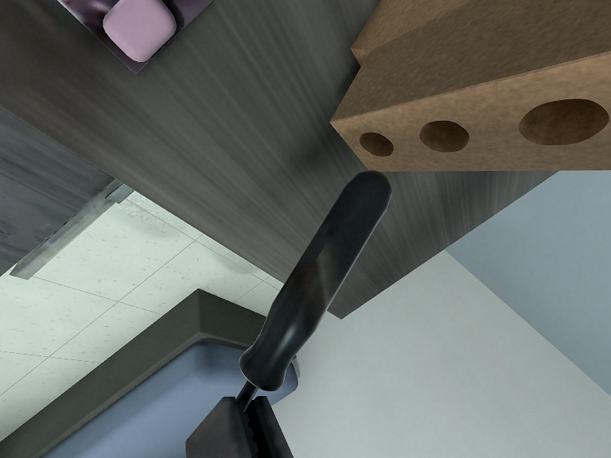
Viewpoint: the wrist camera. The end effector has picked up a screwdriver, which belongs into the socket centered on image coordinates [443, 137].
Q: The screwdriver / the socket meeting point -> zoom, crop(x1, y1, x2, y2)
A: crop(250, 10, 610, 370)
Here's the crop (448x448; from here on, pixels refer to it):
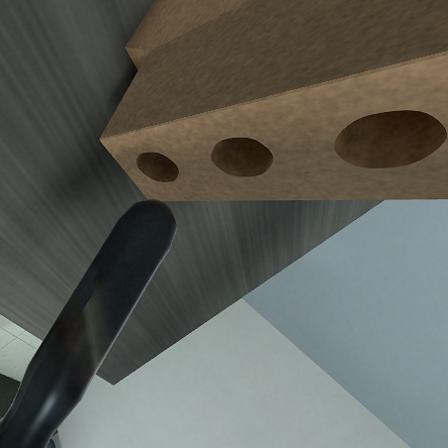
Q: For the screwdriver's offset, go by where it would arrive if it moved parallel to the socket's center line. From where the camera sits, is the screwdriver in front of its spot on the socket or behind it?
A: in front
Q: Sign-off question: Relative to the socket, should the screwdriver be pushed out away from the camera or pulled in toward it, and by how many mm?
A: Out away from the camera, 8.2 mm
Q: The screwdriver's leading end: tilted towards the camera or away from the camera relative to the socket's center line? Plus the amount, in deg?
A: towards, 1 degree
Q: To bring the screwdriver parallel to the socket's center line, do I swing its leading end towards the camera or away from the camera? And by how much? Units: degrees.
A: away, 1 degree
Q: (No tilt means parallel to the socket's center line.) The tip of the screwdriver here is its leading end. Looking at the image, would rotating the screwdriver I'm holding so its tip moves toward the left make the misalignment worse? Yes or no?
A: No
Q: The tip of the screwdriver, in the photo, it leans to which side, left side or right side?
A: right
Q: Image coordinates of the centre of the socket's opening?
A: [240, 158]
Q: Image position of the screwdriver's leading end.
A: [161, 205]
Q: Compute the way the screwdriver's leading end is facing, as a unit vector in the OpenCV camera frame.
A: [0.53, -0.84, 0.11]
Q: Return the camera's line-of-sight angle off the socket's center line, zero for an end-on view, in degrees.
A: 52 degrees
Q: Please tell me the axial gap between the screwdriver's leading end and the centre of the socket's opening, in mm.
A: 31.6 mm
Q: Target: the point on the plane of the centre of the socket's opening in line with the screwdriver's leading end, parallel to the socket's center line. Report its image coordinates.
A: [200, 127]
